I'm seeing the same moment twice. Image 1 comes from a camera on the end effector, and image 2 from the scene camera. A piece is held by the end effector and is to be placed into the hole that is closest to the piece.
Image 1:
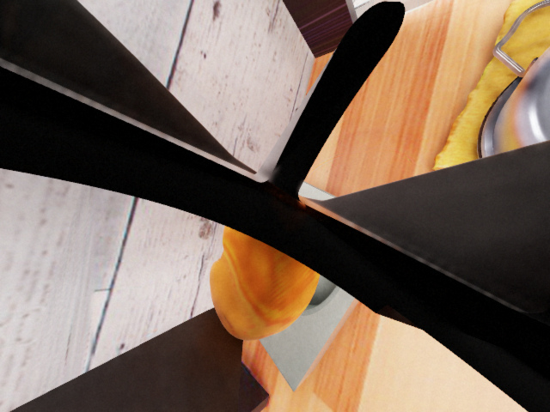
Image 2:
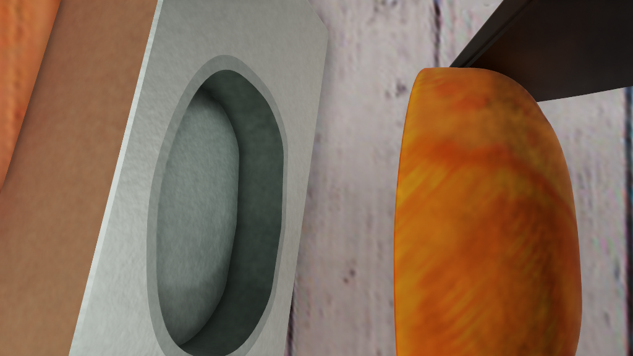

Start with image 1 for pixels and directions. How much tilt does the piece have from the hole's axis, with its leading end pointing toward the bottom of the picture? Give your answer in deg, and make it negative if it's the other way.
-2
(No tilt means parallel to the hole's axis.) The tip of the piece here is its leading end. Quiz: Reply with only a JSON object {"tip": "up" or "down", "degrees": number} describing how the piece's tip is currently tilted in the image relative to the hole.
{"tip": "up", "degrees": 2}
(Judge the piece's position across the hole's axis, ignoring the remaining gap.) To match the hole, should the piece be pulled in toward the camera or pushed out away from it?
Pushed out
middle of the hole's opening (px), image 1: (305, 259)
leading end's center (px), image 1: (272, 262)
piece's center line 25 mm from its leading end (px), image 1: (230, 268)
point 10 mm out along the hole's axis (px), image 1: (298, 260)
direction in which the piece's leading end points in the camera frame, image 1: [0.61, 0.16, 0.77]
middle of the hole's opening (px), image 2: (231, 211)
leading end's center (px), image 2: (427, 241)
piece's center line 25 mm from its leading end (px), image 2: (576, 245)
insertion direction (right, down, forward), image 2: [-0.91, 0.00, 0.42]
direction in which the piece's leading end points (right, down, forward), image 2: [-0.91, 0.03, 0.42]
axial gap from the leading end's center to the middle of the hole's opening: 49 mm
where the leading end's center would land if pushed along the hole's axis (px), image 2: (210, 230)
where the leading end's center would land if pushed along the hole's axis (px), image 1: (317, 258)
